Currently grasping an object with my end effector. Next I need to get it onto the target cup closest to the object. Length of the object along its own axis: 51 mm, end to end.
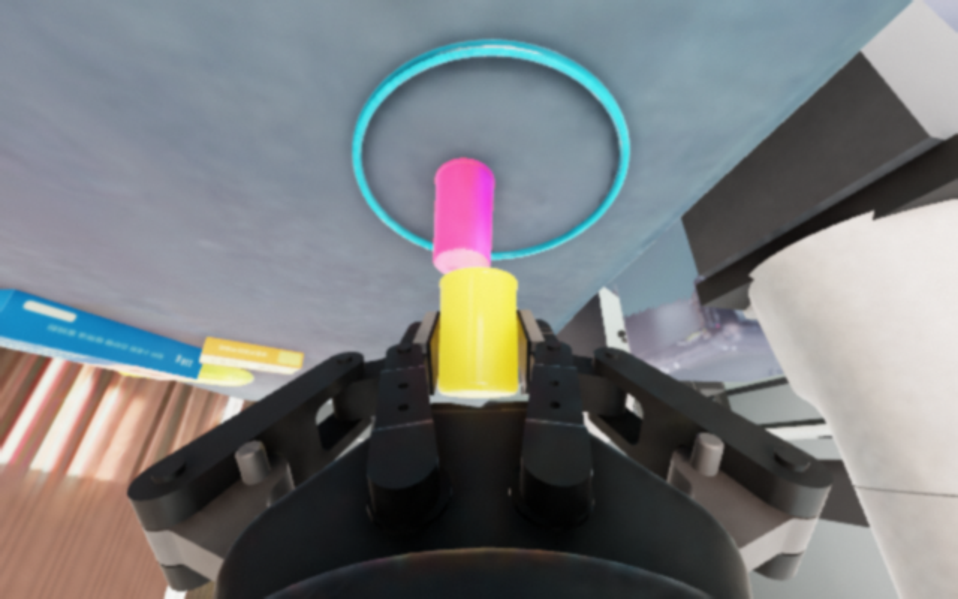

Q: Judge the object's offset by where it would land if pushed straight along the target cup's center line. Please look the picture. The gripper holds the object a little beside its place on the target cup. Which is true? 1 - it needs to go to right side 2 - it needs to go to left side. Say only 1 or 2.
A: 2

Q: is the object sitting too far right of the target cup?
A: yes

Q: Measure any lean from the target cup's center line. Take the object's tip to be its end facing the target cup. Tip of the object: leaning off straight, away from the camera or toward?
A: Toward

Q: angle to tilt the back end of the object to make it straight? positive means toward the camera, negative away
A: +4°

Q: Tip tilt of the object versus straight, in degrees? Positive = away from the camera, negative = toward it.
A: -4°
